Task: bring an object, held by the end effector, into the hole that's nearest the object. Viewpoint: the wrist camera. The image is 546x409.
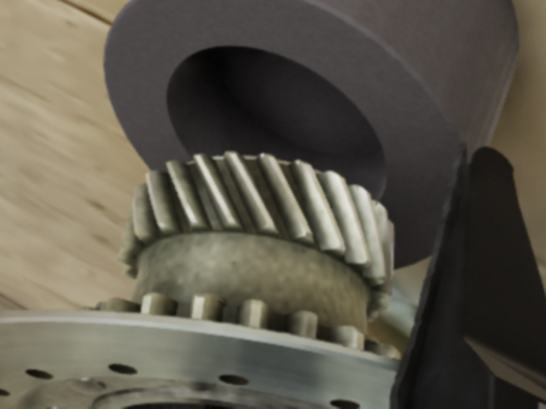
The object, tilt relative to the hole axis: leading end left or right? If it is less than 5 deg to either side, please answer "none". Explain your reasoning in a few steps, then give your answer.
Leading end at [263, 211]
30 mm back along its center line: [238, 381]
If it were straight, that would be at [184, 352]
The difference has a component of 62.1 px right
At about 6.33 px/mm, that's 62.1 / 6.33 = 9.8 mm
Its rear end leans asin(9.8 / 30) = 19° that way, so its leading end points left
Answer: left
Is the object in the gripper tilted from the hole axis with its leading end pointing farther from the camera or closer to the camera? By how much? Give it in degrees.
5 deg closer
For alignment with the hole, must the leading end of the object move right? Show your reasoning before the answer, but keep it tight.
Leading end at [263, 211], hole at [271, 140]
Gap along the axis ≈ 19.0 mm
Pushed straight in, it lands at [303, 139]
Its miss has a component of 27.1 px right
Scale that way ≈ 5.04 px/mm
Offset = 27.1 / 5.04 = 5.4 mm
Answer: no
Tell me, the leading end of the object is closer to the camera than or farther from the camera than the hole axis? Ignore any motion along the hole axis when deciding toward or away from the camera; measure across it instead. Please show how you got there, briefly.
Leading end at [263, 211], hole at [271, 140]
Gap along the axis ≈ 19.0 mm
Pushed straight in, it lands at [303, 139]
Its miss has a component of 16.9 px closer to the camera
Scale that way ≈ 3.08 px/mm
Offset = 16.9 / 3.08 = 5.5 mm
Answer: closer
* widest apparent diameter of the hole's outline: 241 px
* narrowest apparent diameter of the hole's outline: 147 px
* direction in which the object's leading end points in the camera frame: [0.14, -0.76, 0.63]
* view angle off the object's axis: 64 deg
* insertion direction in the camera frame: [0.42, -0.58, 0.70]
